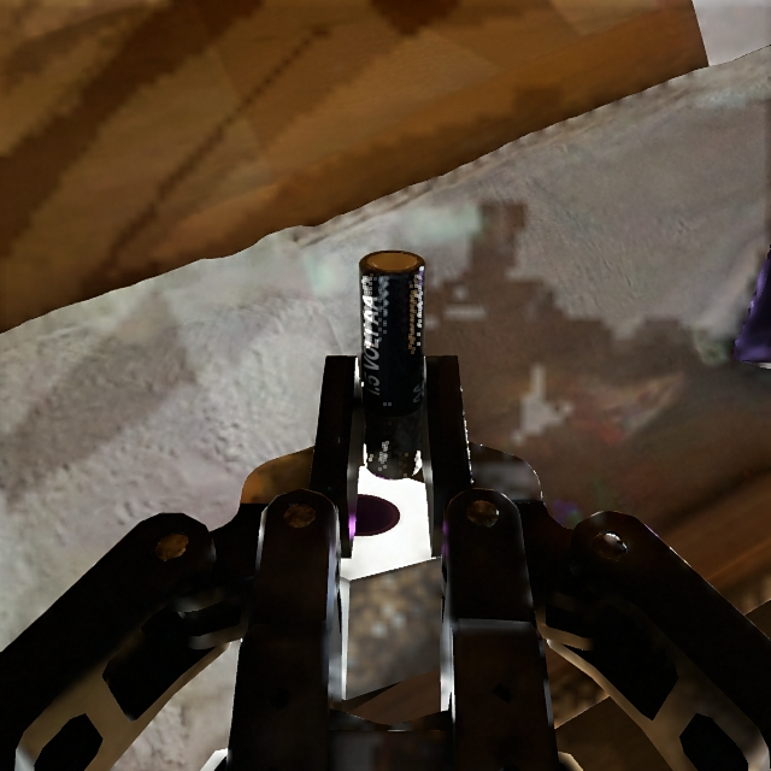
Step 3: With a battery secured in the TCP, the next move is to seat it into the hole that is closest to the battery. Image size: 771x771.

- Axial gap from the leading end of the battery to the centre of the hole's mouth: 11.7 mm
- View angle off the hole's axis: 60.0°
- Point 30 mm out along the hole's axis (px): [366, 392]

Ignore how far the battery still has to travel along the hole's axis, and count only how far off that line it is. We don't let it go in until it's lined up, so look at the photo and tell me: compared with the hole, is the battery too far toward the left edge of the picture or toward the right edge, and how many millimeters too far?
Toward the right edge, 6.8 mm

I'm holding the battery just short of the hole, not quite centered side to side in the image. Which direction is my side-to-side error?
Rightward.

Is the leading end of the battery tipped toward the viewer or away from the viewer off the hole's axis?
Away

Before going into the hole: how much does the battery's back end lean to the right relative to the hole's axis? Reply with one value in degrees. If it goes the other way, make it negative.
-1.3

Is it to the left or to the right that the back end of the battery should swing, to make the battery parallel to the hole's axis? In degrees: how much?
1.3° right
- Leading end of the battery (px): [393, 466]
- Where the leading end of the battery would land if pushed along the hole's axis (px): [390, 511]
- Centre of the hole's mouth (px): [361, 514]
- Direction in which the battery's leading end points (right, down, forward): [-0.02, 0.87, 0.50]
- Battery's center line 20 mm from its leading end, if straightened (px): [397, 384]
